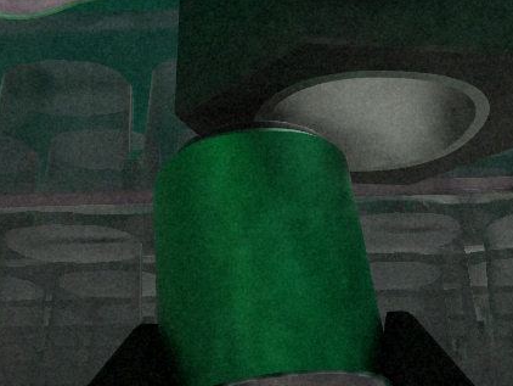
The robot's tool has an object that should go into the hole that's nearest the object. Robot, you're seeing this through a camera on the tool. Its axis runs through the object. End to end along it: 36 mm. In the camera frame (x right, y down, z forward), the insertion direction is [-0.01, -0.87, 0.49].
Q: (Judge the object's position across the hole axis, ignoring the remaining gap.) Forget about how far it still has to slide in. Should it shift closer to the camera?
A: Yes

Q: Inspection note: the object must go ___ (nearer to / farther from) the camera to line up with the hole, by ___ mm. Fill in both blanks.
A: Nearer to, 4 mm

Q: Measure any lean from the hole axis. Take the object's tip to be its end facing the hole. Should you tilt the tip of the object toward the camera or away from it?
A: toward

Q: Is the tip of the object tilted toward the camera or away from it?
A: away

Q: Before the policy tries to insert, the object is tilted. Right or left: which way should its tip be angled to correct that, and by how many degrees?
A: Right, 7 degrees

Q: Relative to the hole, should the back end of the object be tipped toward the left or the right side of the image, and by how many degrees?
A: Toward the left side, 7 degrees

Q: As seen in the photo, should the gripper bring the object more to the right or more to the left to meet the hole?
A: It should bring it more to the right.

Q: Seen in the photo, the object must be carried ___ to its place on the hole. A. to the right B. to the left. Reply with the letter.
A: A
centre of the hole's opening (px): [367, 127]
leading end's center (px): [247, 164]
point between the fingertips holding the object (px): [272, 355]
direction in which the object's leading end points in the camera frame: [-0.12, -0.76, 0.64]
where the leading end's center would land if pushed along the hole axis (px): [247, 143]
